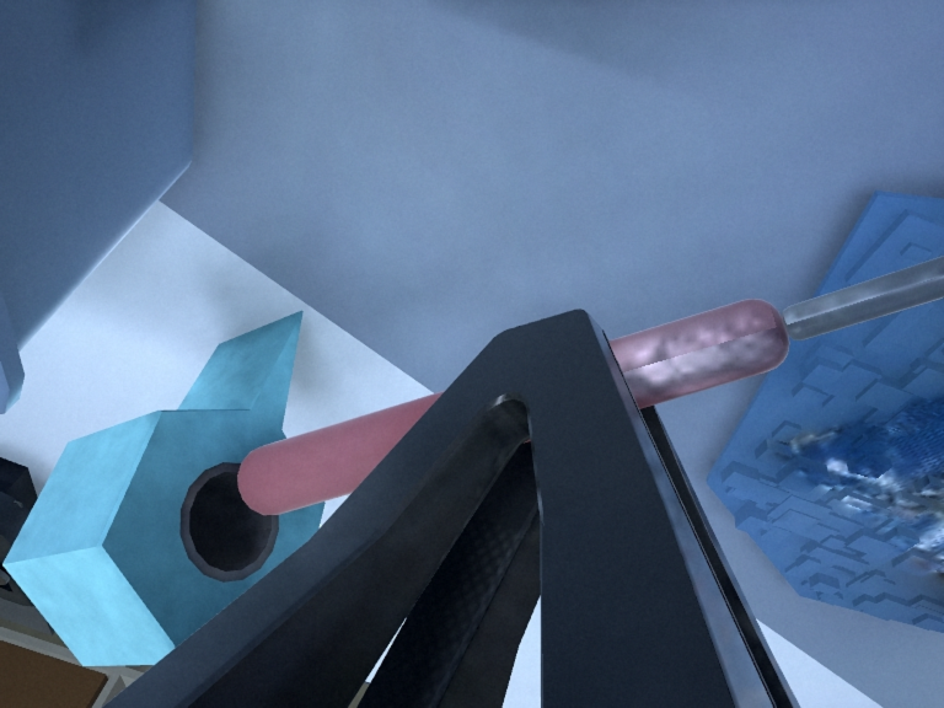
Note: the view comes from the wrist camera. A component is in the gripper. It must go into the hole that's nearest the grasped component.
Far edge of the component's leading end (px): (284, 479)
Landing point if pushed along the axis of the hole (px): (254, 484)
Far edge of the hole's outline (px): (271, 511)
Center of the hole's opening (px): (233, 520)
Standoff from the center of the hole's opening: 1.4 mm
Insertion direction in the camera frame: [-0.84, 0.25, 0.49]

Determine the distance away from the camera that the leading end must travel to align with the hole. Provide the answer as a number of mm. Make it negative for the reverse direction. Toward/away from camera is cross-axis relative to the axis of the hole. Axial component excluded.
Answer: -5.2

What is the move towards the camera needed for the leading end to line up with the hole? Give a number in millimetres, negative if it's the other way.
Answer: 5.2

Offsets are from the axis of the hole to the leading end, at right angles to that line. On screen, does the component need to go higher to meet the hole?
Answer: No
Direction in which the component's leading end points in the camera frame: [-0.82, 0.30, 0.48]
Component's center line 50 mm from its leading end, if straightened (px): (513, 425)
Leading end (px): (259, 483)

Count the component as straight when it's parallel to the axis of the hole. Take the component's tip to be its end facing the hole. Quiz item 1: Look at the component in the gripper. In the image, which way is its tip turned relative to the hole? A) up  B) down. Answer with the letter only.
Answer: B

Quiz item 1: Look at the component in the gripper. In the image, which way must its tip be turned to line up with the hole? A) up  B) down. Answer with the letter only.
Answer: A
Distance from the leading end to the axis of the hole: 7.2 mm
